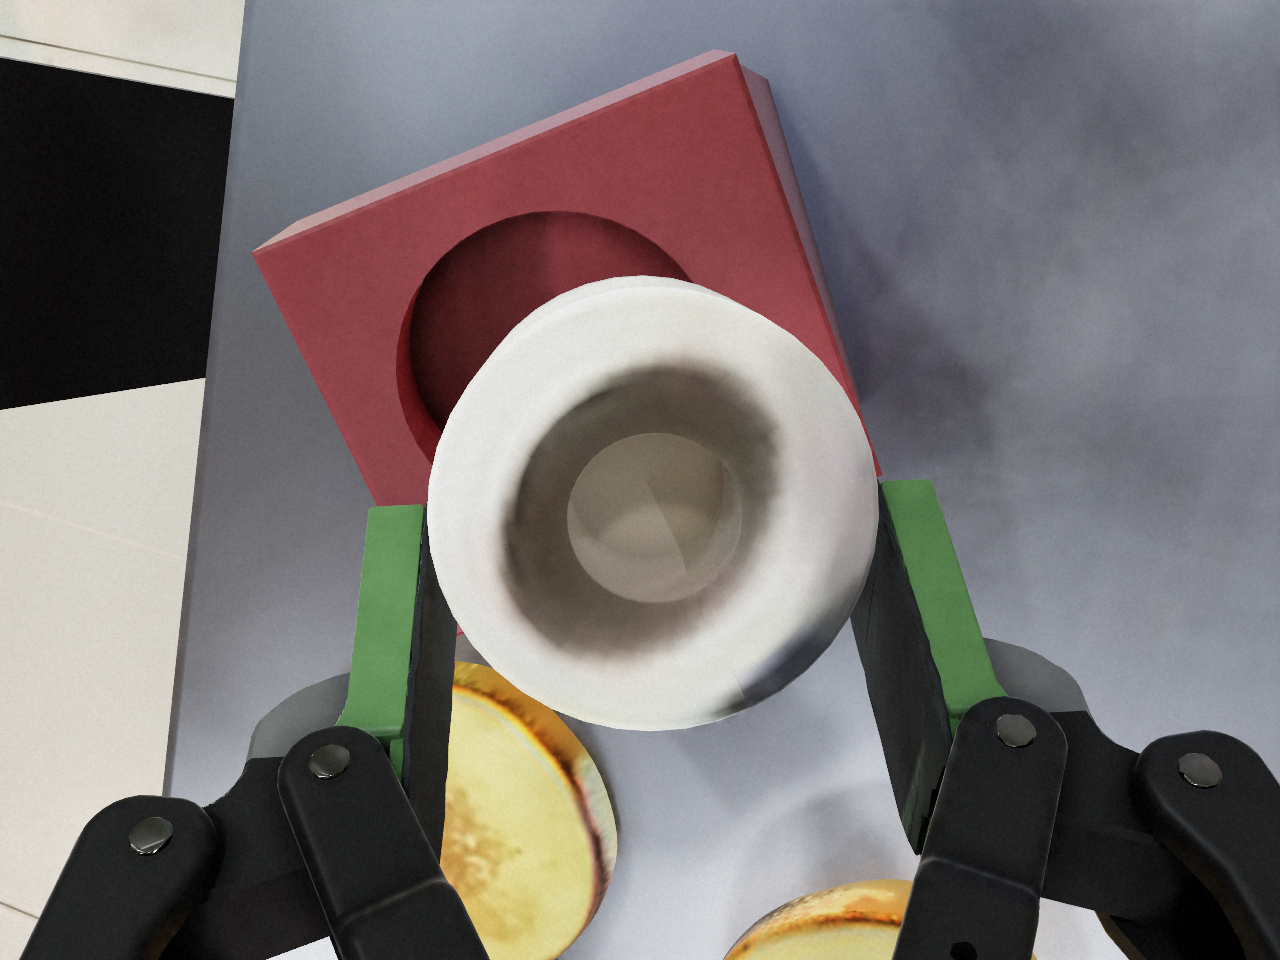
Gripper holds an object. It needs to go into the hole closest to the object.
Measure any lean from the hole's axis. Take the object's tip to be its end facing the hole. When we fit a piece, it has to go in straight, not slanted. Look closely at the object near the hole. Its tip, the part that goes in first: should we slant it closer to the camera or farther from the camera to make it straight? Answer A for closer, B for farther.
A
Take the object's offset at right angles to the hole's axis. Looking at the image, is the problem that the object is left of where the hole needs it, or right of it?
It's right of it.
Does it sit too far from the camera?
Yes.
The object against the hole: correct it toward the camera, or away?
toward the camera
